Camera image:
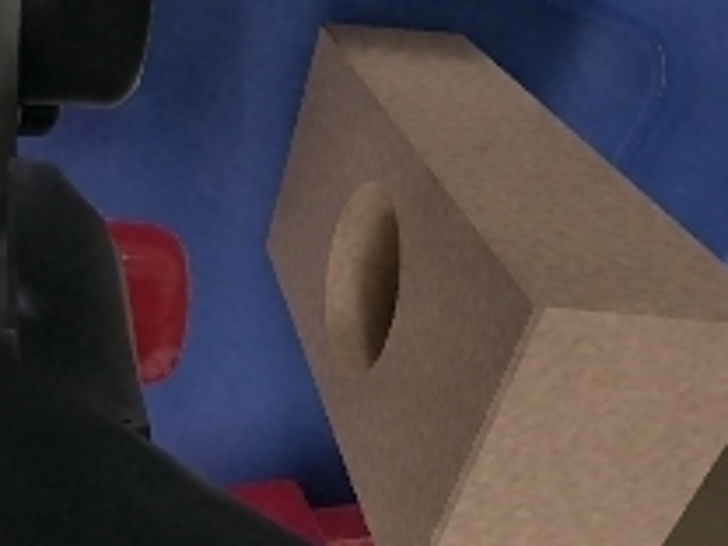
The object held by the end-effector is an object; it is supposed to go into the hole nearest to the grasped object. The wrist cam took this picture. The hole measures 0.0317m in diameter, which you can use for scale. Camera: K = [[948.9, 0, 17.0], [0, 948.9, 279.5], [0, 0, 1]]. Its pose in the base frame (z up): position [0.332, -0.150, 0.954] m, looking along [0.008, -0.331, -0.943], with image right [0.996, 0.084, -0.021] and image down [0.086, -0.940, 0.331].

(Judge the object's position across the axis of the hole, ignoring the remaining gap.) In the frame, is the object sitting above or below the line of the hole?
Below
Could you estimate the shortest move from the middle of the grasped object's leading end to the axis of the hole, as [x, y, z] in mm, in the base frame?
[0.0, 7.6, 1.0]
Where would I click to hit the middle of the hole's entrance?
[359, 279]
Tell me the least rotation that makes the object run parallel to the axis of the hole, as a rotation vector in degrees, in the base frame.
[0, -2, -1]
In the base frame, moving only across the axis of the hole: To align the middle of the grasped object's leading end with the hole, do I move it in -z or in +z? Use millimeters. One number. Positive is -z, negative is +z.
-1.0
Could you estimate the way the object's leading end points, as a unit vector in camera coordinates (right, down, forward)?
[1.00, 0.07, 0.03]
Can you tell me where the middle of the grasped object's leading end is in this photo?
[178, 306]
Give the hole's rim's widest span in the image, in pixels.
197 px
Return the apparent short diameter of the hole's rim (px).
73 px
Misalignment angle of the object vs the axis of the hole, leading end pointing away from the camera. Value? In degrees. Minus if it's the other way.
1
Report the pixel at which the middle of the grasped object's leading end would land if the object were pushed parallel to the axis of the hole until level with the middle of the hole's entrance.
[348, 321]
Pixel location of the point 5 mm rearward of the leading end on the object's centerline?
[148, 304]
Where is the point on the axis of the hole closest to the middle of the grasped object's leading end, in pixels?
[186, 264]
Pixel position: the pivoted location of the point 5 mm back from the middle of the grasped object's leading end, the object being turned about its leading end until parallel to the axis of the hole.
[148, 303]
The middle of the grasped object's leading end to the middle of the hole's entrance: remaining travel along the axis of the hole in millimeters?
28.1 mm
